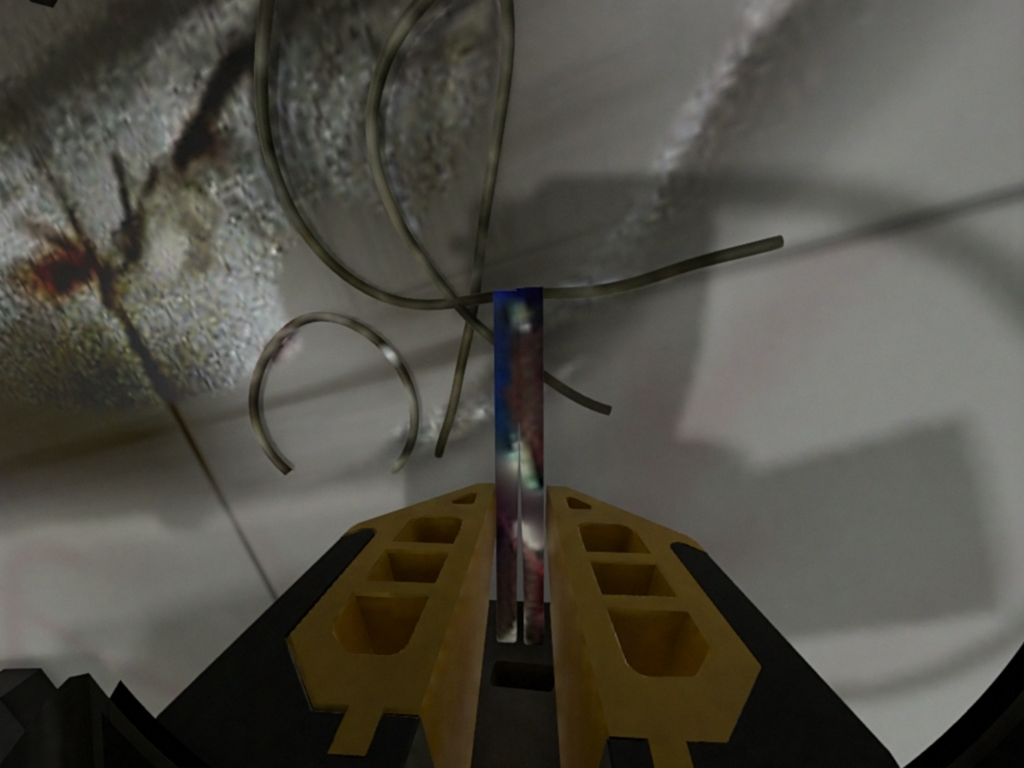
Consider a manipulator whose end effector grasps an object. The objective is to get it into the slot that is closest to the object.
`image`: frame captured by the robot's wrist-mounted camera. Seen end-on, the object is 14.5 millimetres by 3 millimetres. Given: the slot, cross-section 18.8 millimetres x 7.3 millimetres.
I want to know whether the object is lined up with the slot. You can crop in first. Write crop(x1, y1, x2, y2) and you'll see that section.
crop(400, 500, 660, 760)
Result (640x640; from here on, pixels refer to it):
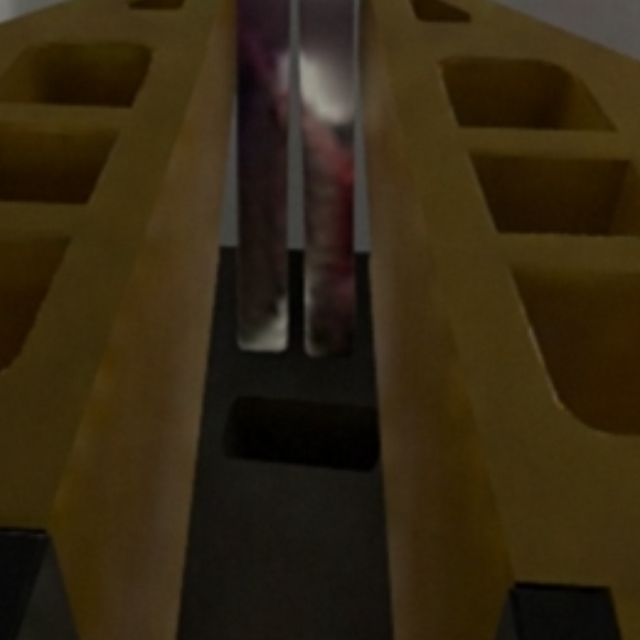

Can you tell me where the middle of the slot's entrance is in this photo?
(301,432)

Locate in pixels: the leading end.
(296,344)

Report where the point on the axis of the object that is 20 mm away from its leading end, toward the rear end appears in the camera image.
(295,219)

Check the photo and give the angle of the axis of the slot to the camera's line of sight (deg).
36 deg

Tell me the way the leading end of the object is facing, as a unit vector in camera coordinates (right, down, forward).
[0.01, 0.95, 0.30]

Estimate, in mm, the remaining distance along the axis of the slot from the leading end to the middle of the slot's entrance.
3 mm

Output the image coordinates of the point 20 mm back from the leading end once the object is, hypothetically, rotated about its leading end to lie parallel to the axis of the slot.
(271,216)

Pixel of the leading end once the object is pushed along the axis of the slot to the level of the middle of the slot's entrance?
(300,365)

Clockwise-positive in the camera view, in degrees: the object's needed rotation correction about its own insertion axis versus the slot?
9°

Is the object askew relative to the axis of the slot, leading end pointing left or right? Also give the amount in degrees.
left, 8 deg

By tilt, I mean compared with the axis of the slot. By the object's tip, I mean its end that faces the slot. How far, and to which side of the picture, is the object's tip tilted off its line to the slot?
8° to the left

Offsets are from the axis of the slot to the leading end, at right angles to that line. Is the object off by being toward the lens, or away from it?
Away from the lens, 8 mm.

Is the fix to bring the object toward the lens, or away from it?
Toward the lens, 8 mm.

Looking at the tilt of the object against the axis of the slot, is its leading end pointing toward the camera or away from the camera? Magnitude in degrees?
away, 3 deg

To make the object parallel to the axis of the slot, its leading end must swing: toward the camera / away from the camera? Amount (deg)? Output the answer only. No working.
toward, 3 deg
